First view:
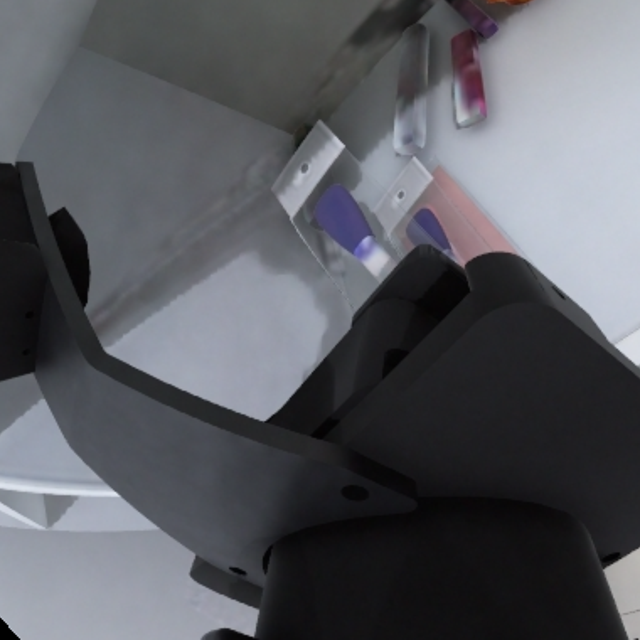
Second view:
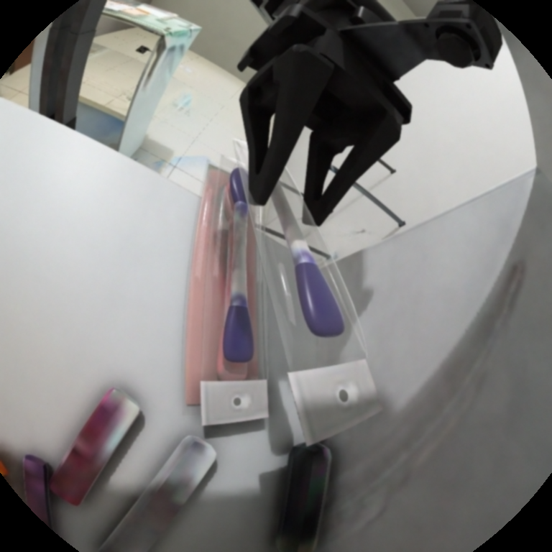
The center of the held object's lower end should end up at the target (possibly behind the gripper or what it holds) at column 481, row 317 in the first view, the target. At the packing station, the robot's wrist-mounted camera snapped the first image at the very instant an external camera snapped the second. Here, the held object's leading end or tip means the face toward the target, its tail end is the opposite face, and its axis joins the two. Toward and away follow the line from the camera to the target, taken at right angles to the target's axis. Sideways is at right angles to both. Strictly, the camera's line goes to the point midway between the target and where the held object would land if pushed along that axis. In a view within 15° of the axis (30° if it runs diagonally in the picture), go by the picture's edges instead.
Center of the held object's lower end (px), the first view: [412, 294]
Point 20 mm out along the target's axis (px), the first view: [455, 314]
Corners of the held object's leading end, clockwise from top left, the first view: [321, 120], [632, 438], [541, 509], [272, 189]
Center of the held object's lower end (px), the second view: [284, 232]
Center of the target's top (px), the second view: [243, 243]
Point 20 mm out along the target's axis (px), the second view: [262, 229]
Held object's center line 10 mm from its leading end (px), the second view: [295, 219]
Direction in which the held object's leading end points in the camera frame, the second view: [-0.53, 0.57, 0.63]
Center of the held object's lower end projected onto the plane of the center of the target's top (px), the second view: [245, 258]
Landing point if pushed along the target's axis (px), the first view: [467, 303]

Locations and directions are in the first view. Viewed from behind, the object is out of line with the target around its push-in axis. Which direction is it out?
Counterclockwise

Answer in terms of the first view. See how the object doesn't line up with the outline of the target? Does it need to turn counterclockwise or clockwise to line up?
clockwise

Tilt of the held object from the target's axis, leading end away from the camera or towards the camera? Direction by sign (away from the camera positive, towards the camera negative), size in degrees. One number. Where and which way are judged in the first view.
+15.0

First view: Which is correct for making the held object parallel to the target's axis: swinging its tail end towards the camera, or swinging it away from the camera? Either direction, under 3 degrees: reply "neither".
Away

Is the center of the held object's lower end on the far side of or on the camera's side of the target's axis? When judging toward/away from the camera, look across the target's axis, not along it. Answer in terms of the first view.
Far side

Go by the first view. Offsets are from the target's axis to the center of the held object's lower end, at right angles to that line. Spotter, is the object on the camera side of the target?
No

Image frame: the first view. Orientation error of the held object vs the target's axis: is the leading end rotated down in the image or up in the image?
Up

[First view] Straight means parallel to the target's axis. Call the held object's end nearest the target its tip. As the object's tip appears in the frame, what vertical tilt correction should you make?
Tip tilted down
